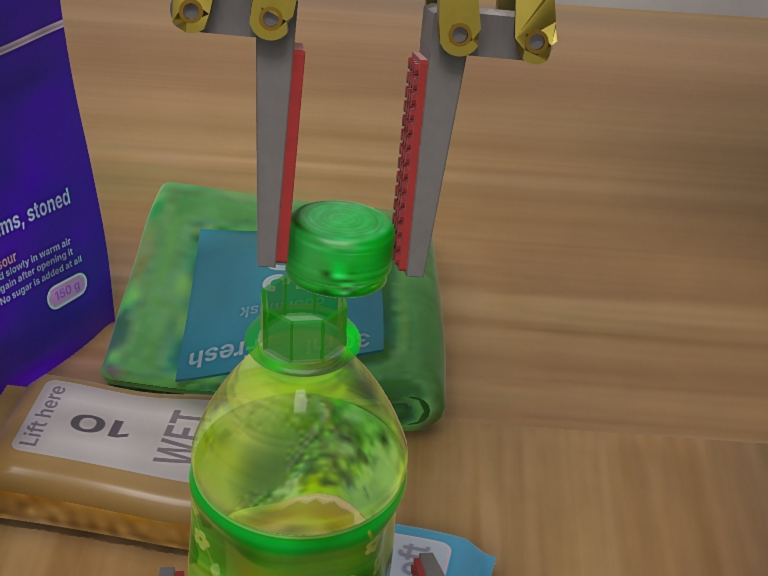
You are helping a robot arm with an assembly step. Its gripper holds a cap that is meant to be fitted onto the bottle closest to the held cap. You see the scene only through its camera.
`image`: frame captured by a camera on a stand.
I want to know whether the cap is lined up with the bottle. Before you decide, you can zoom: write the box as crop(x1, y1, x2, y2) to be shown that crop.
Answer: crop(230, 150, 480, 400)
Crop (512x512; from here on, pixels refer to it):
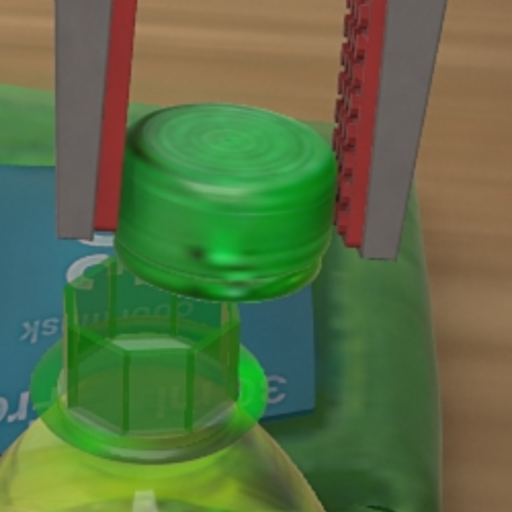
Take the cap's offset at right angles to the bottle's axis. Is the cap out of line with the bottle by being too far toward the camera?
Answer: No
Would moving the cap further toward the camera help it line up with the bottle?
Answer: Yes
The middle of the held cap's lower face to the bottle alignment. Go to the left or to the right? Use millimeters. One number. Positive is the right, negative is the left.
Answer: -8.5
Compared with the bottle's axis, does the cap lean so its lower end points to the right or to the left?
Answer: left
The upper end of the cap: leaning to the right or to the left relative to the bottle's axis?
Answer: right
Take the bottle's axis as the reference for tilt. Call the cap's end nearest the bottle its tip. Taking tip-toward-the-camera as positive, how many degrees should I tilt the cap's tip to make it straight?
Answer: -9 degrees
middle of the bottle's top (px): (151, 303)
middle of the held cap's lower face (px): (217, 256)
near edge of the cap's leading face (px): (217, 303)
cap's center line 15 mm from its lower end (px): (227, 155)
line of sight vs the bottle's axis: 54°
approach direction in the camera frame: [-0.05, 0.81, 0.58]
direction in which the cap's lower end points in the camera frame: [-0.11, 0.89, 0.45]
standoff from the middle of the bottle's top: 3.0 mm
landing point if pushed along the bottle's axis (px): (216, 273)
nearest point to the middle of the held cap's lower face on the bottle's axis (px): (152, 285)
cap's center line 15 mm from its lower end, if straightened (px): (220, 162)
